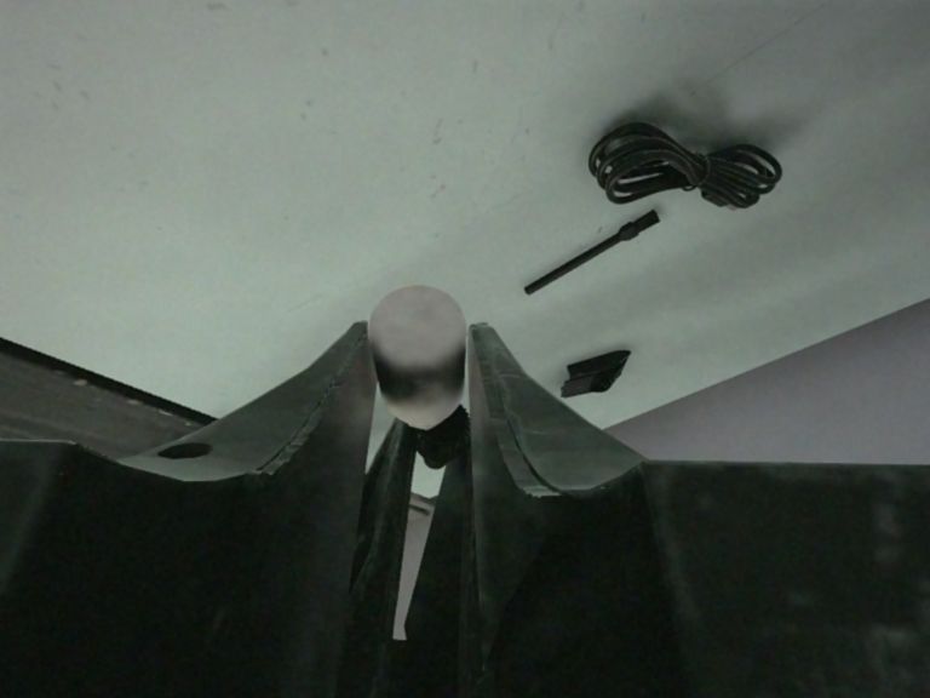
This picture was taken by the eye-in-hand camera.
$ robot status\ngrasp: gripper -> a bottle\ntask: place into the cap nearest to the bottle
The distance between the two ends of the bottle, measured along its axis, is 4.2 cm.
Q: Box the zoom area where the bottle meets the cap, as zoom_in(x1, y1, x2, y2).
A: zoom_in(310, 270, 560, 520)
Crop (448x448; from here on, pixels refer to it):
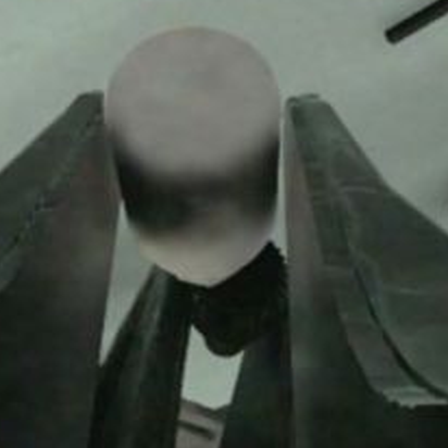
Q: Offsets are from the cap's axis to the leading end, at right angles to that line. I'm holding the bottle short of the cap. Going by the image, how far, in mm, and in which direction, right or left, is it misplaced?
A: 5 mm, left
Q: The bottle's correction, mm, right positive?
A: 5 mm
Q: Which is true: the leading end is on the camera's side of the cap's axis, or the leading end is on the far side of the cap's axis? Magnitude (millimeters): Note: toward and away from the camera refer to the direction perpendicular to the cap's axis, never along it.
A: camera's side, 3 mm
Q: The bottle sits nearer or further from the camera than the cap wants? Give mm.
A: Nearer, 3 mm.
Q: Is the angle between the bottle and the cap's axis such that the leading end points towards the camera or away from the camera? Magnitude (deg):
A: away, 7 degrees
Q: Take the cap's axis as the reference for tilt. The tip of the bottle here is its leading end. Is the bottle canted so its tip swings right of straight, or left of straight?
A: Right
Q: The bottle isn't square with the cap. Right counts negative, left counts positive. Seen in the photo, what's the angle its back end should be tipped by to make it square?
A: -5°
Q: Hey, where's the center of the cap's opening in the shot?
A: [238, 269]
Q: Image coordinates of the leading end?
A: [205, 247]
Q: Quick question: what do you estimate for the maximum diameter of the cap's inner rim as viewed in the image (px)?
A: 88 px
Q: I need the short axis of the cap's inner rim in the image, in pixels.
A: 76 px
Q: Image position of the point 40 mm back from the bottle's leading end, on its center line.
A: [192, 99]
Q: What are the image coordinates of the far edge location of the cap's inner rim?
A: [244, 231]
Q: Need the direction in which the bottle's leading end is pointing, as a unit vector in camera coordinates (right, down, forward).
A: [-0.02, 0.50, 0.87]
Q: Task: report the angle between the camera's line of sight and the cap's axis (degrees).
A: 30 degrees
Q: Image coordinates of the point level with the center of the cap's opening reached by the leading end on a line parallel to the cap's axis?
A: [200, 280]
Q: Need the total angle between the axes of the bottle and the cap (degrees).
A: 9 degrees
